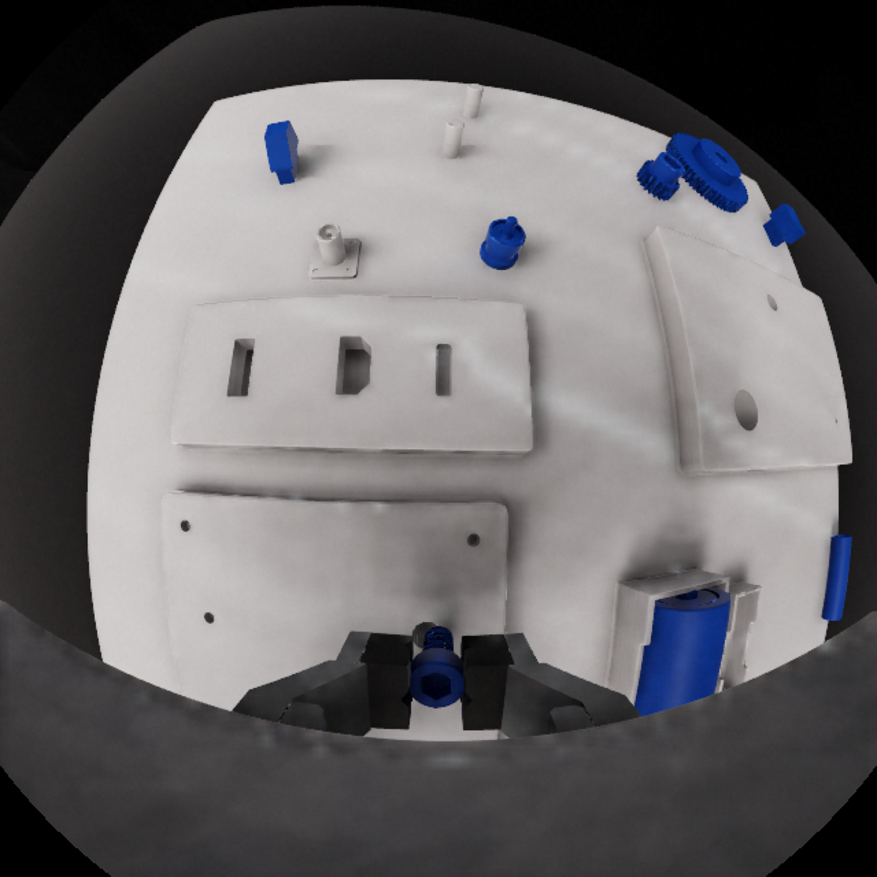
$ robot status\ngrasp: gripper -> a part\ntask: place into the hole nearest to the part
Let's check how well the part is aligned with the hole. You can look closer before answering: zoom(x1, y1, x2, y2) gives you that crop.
zoom(370, 570, 510, 710)
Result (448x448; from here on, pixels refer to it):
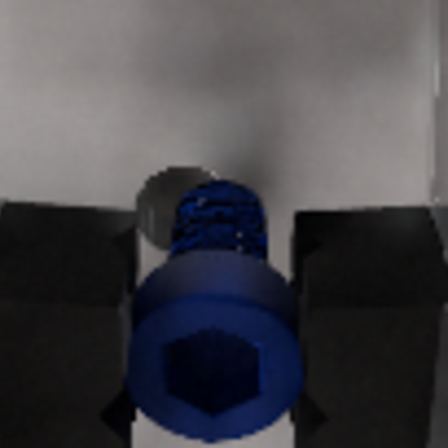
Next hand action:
Tilt the part's tail end 6 degrees right, pivoting on its leading end. Move the part 3 mm left. Then guide it straight in.
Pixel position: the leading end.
(220, 217)
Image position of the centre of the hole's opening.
(184, 210)
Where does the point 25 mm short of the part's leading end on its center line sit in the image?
(214, 349)
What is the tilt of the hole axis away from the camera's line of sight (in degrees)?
22 degrees
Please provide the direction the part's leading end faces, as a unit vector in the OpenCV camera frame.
[0.02, 0.13, 0.99]
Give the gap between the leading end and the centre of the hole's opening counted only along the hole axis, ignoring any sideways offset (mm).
4 mm
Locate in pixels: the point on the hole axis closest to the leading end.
(186, 225)
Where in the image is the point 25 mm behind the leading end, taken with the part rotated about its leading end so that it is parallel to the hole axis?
(252, 344)
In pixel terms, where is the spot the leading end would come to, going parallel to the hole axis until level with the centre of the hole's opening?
(217, 203)
